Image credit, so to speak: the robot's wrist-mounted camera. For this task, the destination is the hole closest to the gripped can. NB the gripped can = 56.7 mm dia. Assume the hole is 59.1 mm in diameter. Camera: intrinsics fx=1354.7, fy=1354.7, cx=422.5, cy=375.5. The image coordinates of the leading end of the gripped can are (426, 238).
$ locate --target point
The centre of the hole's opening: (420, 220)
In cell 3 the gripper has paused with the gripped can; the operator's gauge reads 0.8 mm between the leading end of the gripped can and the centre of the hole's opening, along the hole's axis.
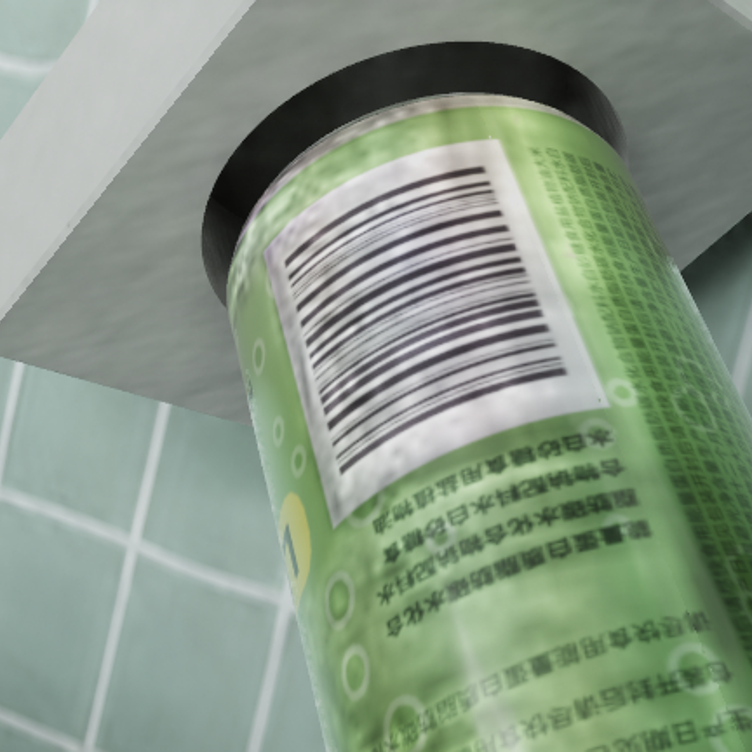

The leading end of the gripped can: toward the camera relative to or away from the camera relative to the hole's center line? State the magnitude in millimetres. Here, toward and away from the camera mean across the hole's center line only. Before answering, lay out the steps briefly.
Leading end at (426, 238), hole at (420, 220)
Gap along the axis ≈ 0.8 mm
Pushed straight in, it lands at (424, 233)
Its miss has a component of 14.2 px away from the camera
Scale that way ≈ 4.94 px/mm
Offset = 14.2 / 4.94 = 2.9 mm
Answer: 2.9 mm away

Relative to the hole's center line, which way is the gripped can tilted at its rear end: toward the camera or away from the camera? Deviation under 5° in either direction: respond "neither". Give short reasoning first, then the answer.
If it were straight, the gripped can would be seen about 49° from end-on
It's seen about 49° from end-on
Its rear end leans 49 - 49 = 0°
Answer: neither

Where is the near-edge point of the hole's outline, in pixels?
(363, 59)

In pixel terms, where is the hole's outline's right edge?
(628, 146)

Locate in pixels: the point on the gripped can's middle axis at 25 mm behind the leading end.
(476, 380)

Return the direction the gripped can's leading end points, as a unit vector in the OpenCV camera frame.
[-0.25, -0.78, 0.58]

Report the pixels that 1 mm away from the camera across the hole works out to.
5.0

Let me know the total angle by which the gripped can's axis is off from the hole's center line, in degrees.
1
